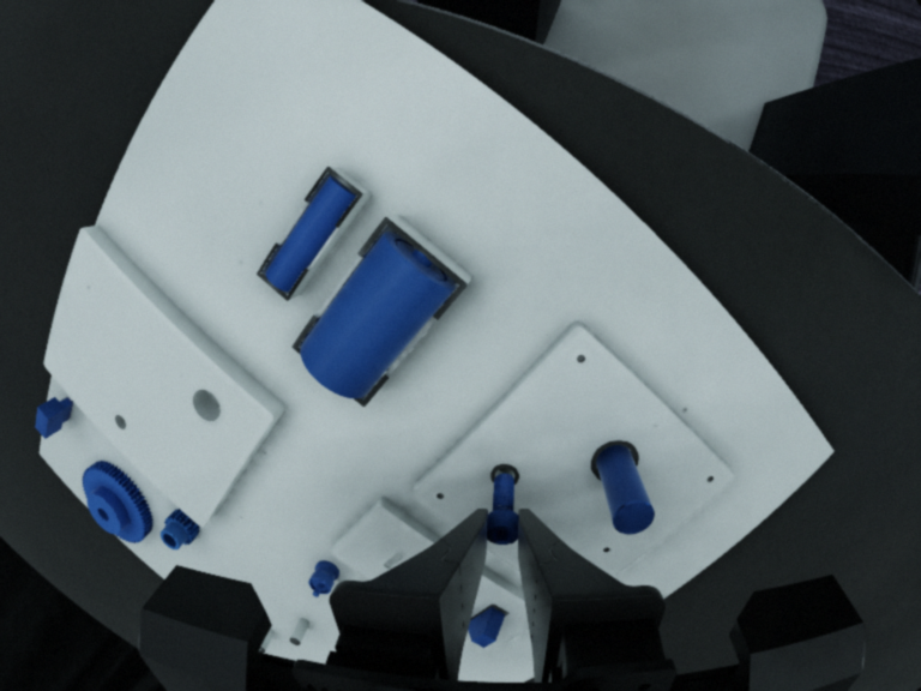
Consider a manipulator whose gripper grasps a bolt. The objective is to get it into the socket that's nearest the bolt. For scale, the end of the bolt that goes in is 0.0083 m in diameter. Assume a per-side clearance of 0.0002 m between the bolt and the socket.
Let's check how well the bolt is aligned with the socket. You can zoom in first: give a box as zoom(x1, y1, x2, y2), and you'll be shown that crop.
zoom(440, 420, 570, 550)
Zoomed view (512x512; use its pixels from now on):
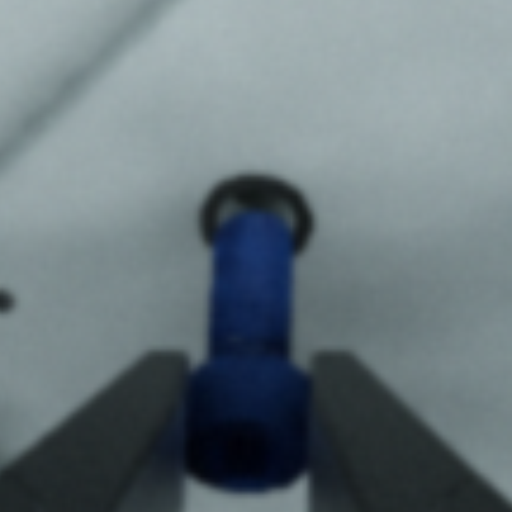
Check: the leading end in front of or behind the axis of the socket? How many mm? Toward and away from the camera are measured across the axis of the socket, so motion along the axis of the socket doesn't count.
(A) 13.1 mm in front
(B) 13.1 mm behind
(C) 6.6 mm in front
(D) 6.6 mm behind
C
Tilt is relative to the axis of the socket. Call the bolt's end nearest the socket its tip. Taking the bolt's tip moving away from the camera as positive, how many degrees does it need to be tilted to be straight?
15°
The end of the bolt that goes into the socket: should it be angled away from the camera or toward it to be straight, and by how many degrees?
Away from the camera, 15°
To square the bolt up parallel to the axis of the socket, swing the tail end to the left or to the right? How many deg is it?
1 degree left
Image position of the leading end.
(253, 237)
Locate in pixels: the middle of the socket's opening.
(256, 222)
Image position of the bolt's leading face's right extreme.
(293, 237)
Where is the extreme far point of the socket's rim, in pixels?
(254, 254)
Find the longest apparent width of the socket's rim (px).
78
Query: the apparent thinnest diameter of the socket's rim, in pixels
64
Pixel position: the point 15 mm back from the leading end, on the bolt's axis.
(250, 348)
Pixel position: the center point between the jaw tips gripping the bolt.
(260, 378)
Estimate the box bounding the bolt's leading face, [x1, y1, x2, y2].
[213, 210, 292, 262]
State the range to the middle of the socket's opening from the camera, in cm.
21.1 cm
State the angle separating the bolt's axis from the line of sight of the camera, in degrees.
49
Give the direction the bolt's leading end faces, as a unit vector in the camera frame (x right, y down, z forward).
[0.08, -0.53, 0.84]
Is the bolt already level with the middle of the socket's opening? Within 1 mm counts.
no
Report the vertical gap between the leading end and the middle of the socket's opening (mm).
12.7
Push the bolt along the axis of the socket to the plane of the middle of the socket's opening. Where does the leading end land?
(256, 173)
